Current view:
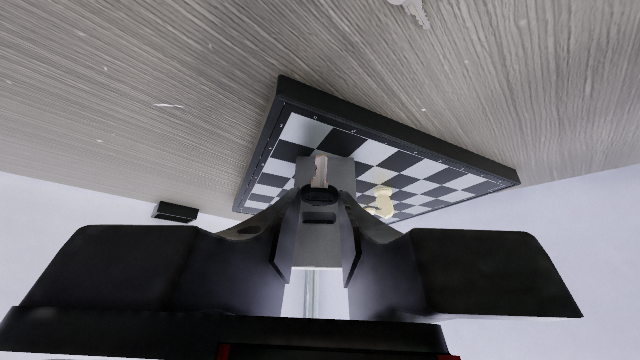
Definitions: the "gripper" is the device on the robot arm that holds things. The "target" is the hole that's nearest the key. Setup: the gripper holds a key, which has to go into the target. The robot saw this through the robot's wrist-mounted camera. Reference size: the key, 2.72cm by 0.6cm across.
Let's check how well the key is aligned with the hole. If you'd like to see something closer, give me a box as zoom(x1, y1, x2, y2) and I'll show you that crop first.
zoom(250, 150, 370, 270)
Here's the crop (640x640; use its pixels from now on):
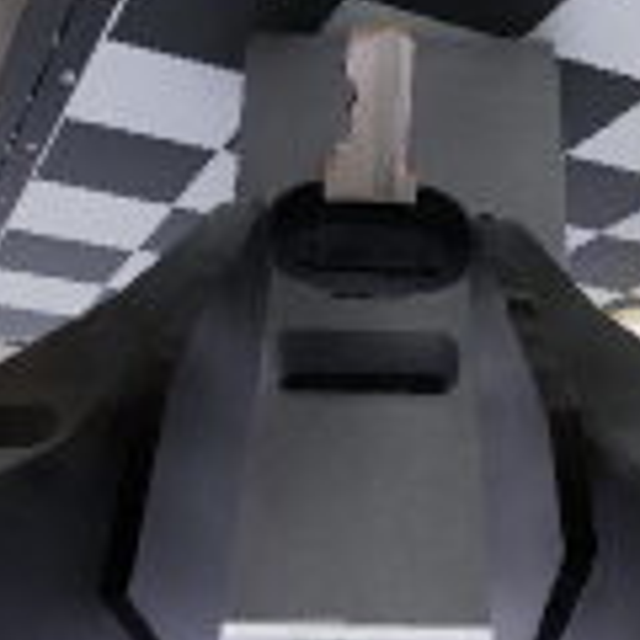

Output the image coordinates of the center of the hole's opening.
[363, 360]

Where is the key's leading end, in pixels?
[368, 281]

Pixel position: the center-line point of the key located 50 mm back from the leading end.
[372, 101]

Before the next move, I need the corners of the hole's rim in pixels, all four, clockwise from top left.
[268, 327], [459, 331], [460, 395], [264, 390]

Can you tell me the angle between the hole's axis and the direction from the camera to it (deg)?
16 deg

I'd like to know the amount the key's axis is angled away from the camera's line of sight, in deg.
21 deg

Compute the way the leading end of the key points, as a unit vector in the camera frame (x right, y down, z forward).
[-0.01, 0.46, 0.89]

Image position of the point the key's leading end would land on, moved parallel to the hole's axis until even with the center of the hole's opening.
[366, 349]

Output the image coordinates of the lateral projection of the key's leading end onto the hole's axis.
[364, 294]

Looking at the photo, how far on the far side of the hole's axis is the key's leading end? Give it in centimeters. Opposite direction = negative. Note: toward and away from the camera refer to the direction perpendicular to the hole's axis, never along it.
+0.19

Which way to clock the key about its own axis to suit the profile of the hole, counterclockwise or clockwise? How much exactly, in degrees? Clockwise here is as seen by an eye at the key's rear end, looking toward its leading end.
Counterclockwise, 2 deg
